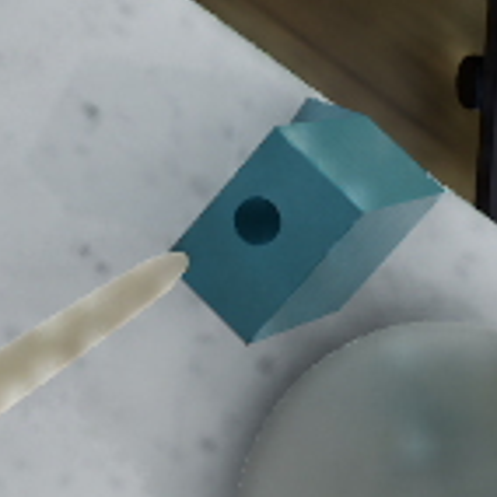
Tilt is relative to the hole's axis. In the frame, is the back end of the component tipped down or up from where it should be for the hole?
down
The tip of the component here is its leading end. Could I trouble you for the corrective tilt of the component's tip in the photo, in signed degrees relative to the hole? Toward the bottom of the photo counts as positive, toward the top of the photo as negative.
+5.0°
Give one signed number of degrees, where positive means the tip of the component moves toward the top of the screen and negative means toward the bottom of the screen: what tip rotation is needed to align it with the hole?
-5.0
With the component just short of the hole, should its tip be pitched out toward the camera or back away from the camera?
Out toward the camera
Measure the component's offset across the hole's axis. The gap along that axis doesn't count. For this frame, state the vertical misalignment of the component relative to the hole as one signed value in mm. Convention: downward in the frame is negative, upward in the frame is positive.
-3 mm
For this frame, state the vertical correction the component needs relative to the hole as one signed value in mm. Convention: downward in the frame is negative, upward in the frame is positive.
+3 mm
